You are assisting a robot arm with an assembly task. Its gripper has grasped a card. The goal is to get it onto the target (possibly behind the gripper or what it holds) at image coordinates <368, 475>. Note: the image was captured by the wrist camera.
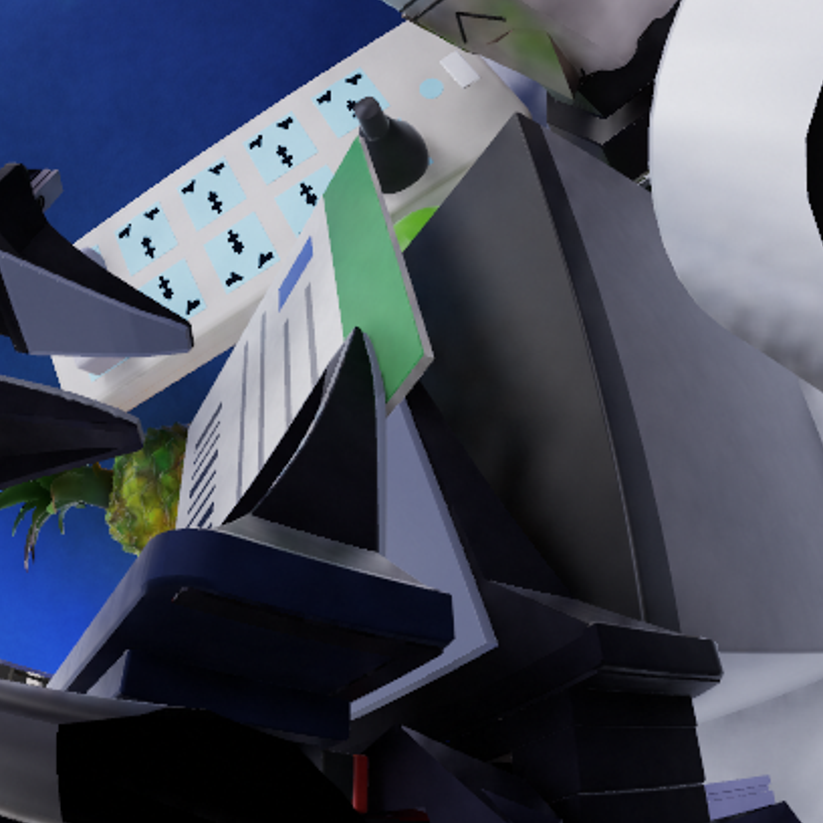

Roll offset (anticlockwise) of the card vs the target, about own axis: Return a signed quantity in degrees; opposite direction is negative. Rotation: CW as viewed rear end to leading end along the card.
14
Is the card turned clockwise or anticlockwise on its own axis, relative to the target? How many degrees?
Anticlockwise, 14 degrees
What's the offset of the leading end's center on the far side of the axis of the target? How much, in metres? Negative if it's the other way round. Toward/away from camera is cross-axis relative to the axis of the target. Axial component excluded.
0.0093
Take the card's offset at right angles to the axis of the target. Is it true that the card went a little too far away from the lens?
Yes
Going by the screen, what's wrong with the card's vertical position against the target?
It's high
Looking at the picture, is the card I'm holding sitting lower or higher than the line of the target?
higher
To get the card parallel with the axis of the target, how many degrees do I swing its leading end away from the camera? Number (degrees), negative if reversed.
0
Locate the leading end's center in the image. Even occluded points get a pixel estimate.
[267, 410]
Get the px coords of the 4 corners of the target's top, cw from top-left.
[515, 106], [652, 648], [230, 757], [269, 409]
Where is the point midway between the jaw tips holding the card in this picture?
[360, 354]
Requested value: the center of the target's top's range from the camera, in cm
17.8 cm
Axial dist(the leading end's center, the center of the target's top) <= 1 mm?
No
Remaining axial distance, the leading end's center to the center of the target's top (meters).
0.0279 m
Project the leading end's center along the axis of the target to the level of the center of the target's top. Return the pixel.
[363, 441]
